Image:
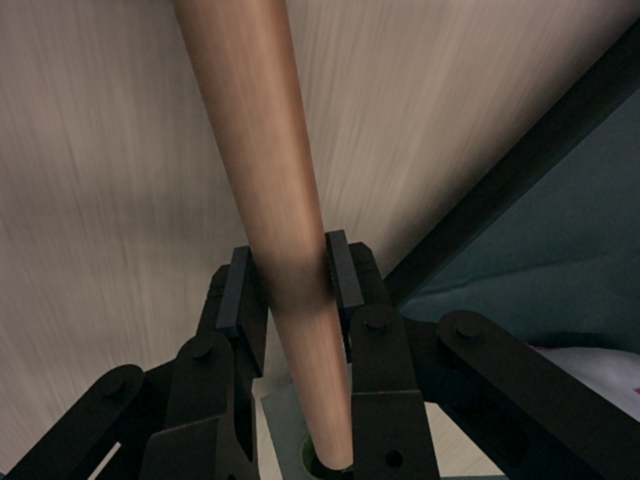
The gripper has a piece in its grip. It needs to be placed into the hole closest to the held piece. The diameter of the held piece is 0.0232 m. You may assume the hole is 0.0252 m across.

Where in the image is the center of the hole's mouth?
[325, 451]
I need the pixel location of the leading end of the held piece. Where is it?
[337, 446]
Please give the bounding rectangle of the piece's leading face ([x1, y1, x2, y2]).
[315, 424, 359, 470]
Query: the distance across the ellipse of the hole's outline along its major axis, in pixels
53
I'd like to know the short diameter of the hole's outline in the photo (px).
47
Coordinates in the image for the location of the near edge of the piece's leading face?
[346, 468]
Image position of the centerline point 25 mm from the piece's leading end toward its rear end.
[331, 421]
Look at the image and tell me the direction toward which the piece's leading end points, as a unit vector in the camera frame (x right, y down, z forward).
[0.14, 0.81, 0.57]
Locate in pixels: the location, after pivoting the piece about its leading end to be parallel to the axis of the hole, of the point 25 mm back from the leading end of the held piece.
[330, 425]
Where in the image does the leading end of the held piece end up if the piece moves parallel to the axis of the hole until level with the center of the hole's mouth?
[338, 449]
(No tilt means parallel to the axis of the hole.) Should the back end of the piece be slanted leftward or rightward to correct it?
It should be slanted leftward.
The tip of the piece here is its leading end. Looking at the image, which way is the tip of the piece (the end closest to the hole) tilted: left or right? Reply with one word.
left
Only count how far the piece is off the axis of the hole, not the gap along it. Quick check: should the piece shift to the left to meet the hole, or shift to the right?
It should shift to the left.
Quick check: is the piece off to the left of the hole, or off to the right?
It's off to the right.
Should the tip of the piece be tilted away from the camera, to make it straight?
Yes
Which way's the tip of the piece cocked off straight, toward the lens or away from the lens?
Toward
